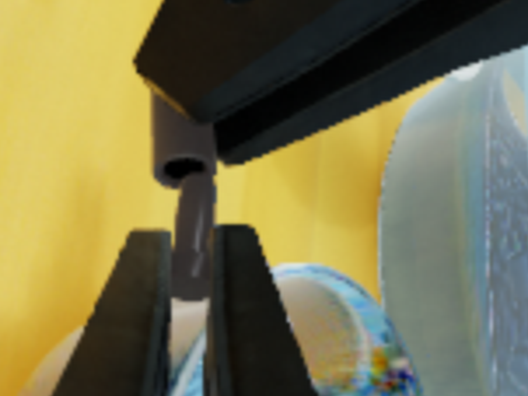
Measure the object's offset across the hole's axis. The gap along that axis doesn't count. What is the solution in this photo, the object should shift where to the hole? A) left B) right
A

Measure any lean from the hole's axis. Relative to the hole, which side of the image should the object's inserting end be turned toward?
Left
